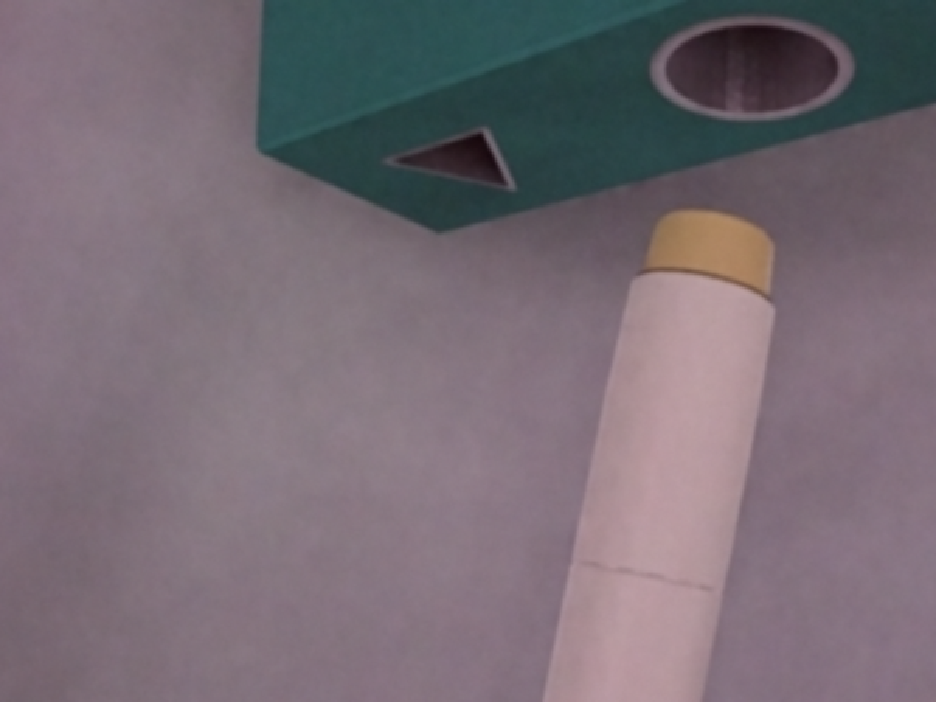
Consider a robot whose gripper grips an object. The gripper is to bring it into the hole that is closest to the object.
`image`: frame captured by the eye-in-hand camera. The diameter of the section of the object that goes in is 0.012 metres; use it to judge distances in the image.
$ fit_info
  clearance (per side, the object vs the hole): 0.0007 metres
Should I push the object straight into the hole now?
No. Swing the object's tail end 10° right and 2° toward the camera, pivoting on its leading end. Move the object 0.0025 m right and 0.0030 m toward the camera. Then push it straight in.

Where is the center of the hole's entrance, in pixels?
(751, 72)

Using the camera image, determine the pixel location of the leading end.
(716, 230)

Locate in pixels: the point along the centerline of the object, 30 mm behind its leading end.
(642, 602)

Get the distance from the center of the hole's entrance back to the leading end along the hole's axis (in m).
0.0114 m

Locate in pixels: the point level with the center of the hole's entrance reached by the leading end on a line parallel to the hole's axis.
(719, 91)
